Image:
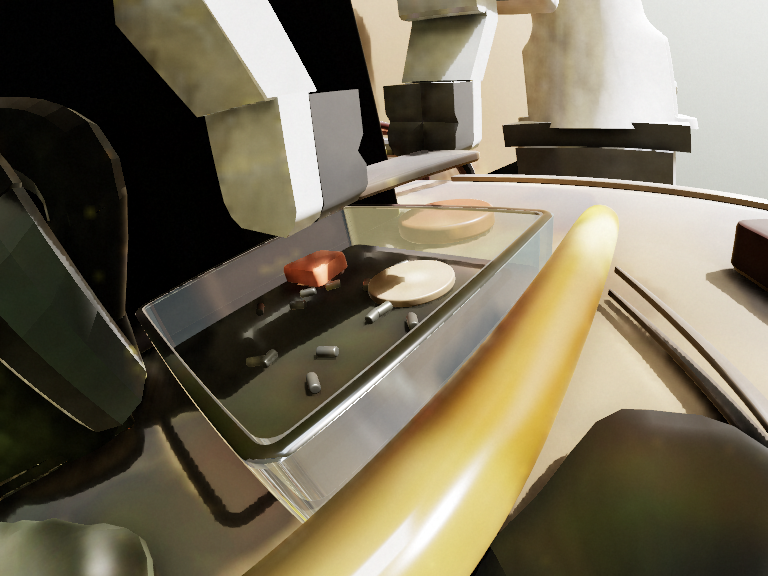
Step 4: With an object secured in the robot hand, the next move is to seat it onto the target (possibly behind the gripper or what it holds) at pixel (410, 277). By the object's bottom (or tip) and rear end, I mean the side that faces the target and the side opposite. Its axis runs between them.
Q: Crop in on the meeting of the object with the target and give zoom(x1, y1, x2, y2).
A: zoom(280, 100, 590, 410)
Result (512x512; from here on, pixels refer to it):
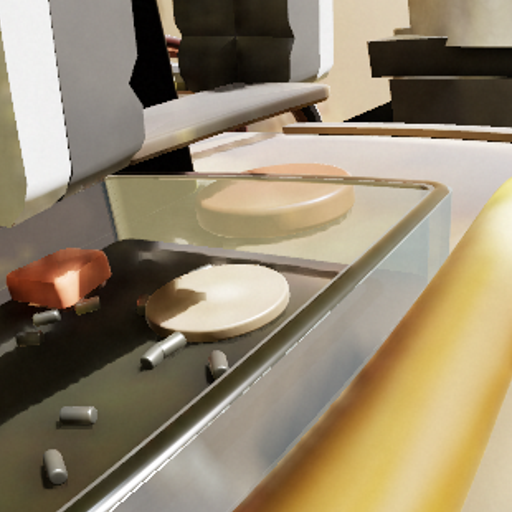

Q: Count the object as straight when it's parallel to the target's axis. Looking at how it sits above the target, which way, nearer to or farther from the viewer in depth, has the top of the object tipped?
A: Toward the viewer

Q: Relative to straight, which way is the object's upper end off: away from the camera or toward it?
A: Its upper end is off toward the camera.

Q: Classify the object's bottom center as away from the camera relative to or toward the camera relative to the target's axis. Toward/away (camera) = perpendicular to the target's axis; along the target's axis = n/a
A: Toward

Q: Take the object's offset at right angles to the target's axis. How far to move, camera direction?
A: 6 mm away from the camera.
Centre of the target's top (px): (215, 293)
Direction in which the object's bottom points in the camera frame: [0.17, 0.87, 0.47]
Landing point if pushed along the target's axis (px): (234, 311)
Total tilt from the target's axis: 3 degrees
